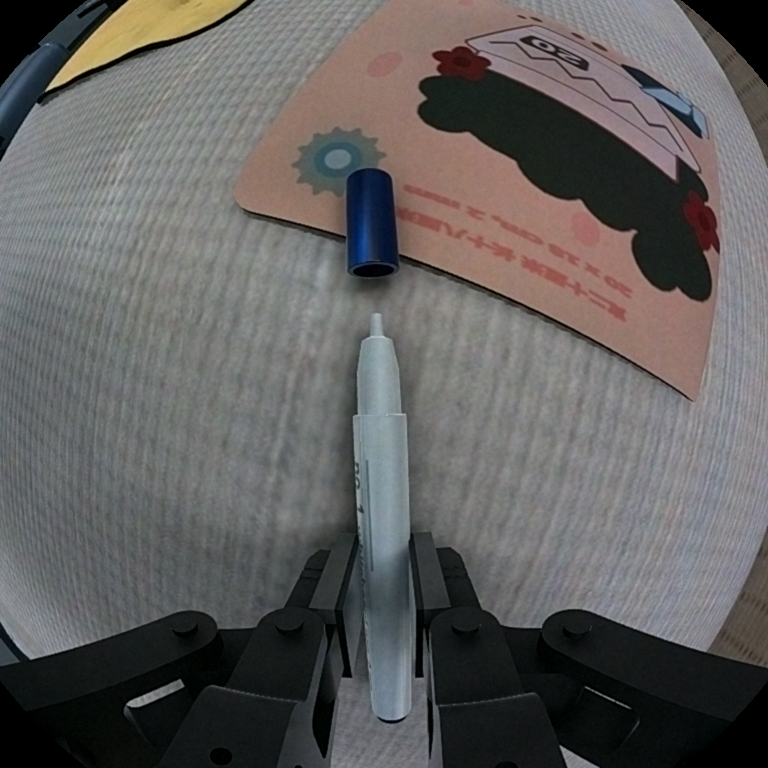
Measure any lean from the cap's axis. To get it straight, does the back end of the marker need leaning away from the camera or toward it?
Away from the camera
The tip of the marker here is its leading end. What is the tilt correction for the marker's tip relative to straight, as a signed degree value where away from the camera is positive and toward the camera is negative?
-5°
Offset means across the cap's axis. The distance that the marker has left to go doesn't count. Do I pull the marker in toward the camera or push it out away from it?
Push it out away from the camera, 2.3 mm.
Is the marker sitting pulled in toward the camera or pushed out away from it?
Pulled in toward the camera, 2.3 mm.
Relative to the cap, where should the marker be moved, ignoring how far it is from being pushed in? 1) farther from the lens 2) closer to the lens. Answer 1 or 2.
1
